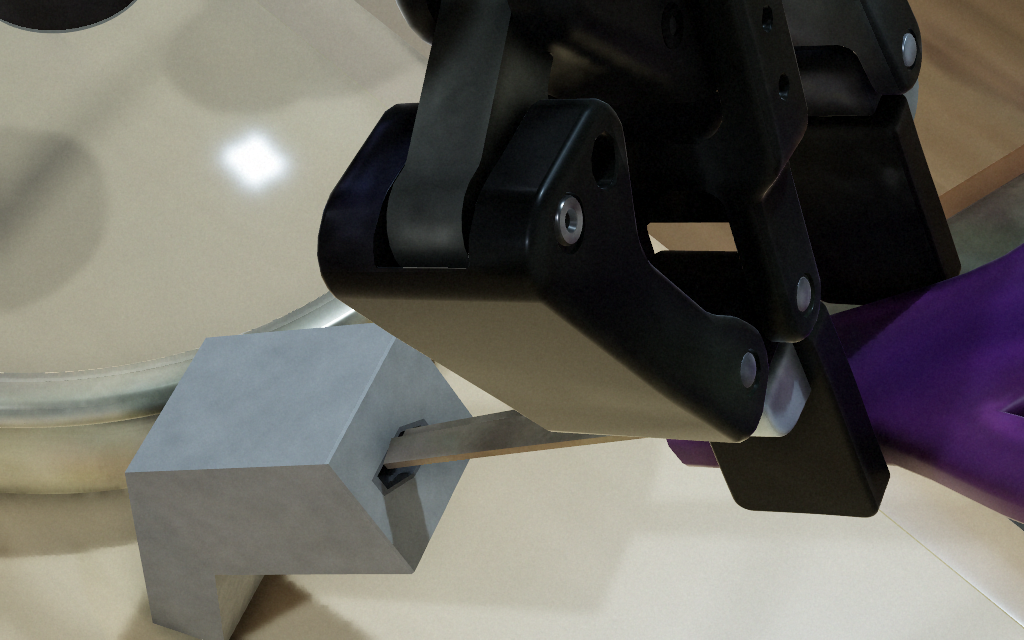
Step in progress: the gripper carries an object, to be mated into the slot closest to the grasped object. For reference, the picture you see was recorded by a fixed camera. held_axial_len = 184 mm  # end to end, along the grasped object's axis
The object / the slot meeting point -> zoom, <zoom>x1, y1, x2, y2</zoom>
<zoom>300, 260, 650, 610</zoom>
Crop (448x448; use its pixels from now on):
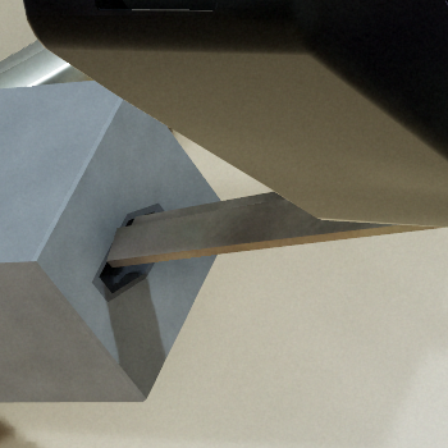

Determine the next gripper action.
Swing the object's back end 5° down in the image and 3° away from the camera, pivoting on its leading end. Shift the object 3.7 mm away from the camera. Then slide it straight in.
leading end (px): (119,242)
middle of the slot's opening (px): (133,252)
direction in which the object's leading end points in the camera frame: [-0.76, 0.15, 0.63]
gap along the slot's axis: 0.5 mm
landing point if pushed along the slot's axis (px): (115,242)
